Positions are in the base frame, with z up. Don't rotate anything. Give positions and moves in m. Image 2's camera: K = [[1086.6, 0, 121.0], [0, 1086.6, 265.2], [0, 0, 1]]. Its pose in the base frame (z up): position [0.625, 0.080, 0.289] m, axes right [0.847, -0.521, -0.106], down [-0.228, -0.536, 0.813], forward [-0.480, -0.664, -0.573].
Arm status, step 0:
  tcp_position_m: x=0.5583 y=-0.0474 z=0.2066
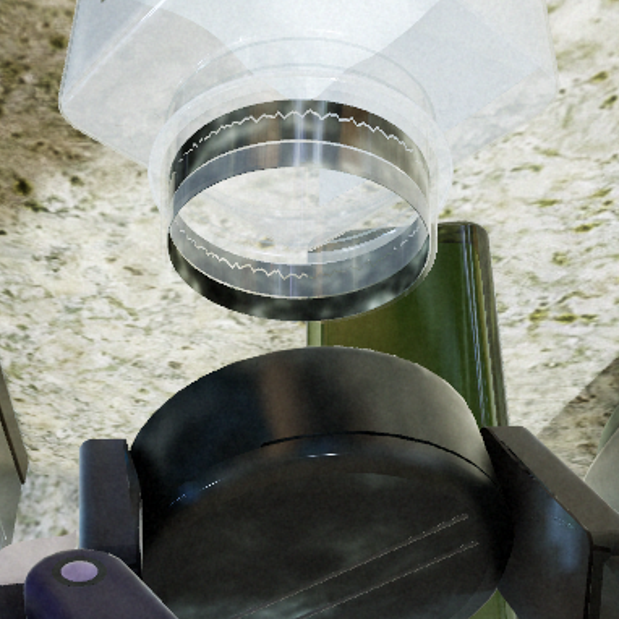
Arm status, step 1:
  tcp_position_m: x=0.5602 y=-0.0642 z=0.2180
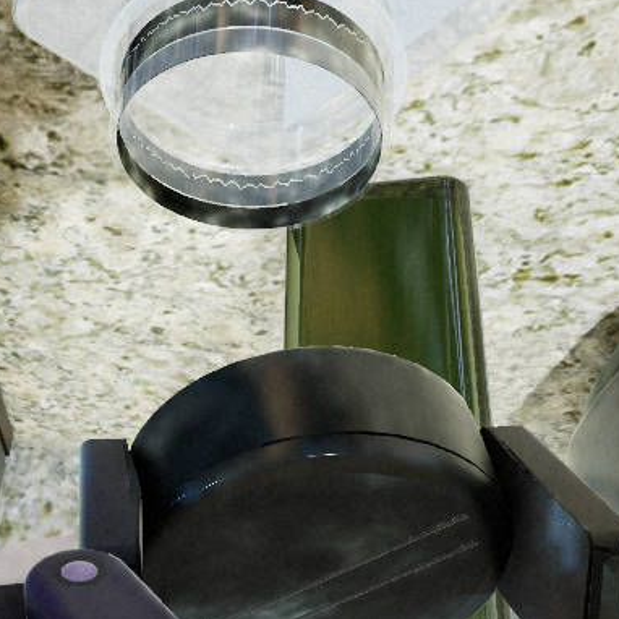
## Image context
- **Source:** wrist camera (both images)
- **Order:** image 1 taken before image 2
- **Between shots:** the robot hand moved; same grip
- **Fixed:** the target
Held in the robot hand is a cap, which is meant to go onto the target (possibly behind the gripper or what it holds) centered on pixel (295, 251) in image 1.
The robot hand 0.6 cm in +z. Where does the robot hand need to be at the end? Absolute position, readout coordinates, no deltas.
x=0.5602 y=-0.0642 z=0.2240
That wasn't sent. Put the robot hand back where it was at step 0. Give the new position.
x=0.5583 y=-0.0474 z=0.2066
